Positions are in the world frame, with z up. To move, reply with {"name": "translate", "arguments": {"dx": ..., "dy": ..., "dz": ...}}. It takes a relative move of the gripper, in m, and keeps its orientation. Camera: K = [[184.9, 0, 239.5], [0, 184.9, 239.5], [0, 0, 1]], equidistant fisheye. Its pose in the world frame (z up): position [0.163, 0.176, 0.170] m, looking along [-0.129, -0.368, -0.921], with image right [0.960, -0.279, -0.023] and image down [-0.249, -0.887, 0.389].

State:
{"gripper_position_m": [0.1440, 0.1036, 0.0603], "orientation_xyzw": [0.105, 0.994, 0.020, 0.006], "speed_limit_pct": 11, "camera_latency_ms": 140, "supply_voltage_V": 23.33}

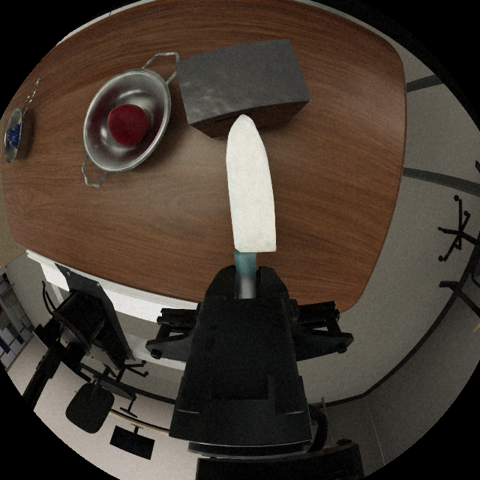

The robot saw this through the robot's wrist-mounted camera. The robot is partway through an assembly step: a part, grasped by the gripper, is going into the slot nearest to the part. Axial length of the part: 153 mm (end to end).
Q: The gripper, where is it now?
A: [0.1440, 0.1036, 0.0603]
